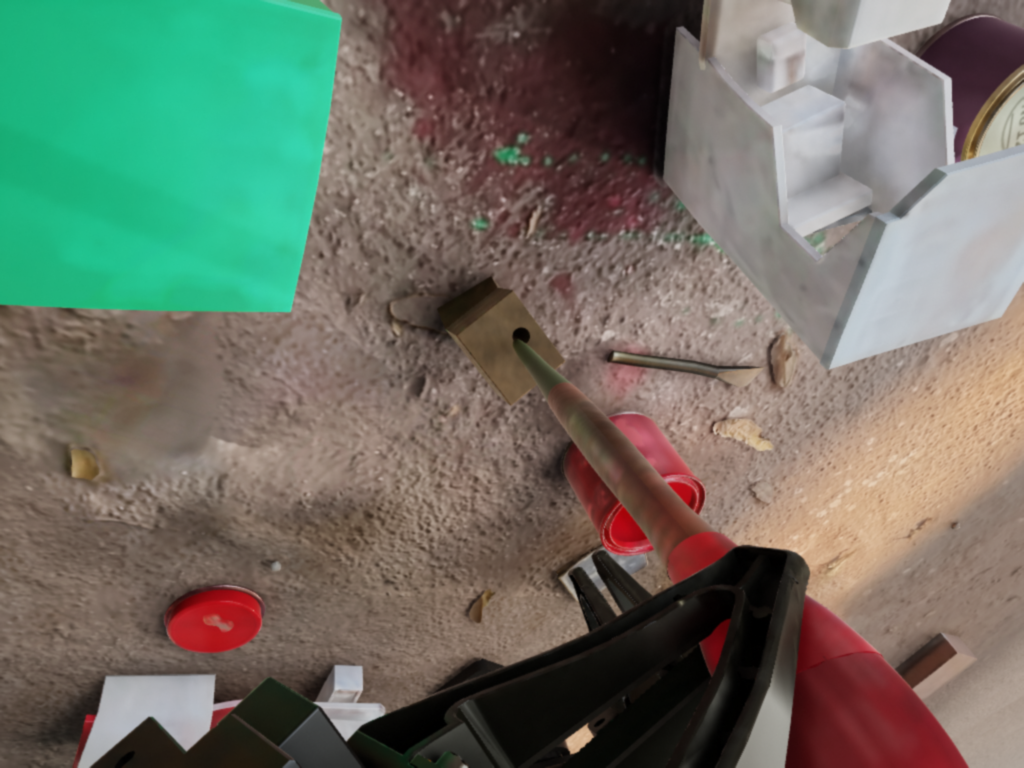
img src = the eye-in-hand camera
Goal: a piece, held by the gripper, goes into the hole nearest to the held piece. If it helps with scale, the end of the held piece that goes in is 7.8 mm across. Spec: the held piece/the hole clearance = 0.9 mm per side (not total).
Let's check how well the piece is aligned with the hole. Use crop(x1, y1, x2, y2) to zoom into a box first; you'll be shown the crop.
crop(480, 280, 580, 380)
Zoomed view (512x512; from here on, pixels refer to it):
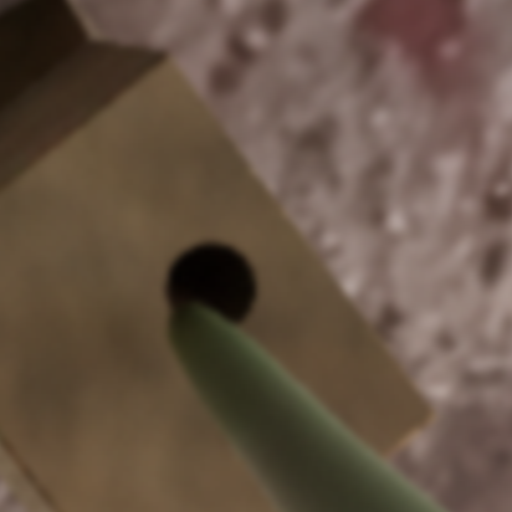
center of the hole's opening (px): [211, 288]
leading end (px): [184, 319]
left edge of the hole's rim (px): [165, 289]
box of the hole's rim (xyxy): [165, 242, 256, 335]
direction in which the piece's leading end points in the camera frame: [-0.15, -0.24, 0.96]

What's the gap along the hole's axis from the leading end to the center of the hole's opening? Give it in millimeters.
Unclear when looking along the axis: about 0 to 36 mm. A look from the side would settle it.
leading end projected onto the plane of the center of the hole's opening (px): [171, 313]
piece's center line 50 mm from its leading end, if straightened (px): [314, 377]

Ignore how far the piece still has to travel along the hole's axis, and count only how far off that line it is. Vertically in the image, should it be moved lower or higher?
Higher

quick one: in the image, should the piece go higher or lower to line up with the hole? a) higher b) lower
a

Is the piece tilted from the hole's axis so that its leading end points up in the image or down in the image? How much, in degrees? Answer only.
up, 5°

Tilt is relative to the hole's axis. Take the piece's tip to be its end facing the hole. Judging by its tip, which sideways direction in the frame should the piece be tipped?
Left

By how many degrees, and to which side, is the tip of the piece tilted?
4° to the right
